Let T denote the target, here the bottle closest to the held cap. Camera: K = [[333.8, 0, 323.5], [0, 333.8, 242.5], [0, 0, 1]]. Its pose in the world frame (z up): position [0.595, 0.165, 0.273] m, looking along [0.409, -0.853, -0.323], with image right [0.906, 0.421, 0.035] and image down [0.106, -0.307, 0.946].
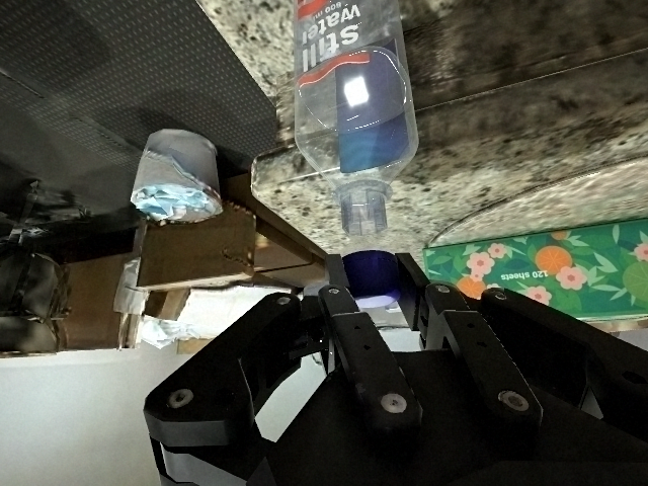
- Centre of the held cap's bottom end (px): (367, 261)
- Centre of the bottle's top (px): (364, 228)
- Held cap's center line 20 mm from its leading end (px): (370, 300)
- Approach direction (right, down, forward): [-0.04, -0.95, 0.32]
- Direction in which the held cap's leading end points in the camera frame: [-0.03, -0.91, 0.42]
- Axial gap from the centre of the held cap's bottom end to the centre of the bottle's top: 0.019 m
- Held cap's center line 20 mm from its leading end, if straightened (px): (370, 301)
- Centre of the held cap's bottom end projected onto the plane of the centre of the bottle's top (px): (364, 226)

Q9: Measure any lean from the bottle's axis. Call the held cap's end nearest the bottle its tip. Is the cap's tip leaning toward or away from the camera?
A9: It's leaning away from the camera.

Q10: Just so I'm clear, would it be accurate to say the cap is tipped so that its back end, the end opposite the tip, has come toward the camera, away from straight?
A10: Yes

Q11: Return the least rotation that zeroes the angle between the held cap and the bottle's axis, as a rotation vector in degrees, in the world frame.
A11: [5, 3, 0]

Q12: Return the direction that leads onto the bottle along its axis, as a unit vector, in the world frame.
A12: [0.00, 0.00, -1.00]
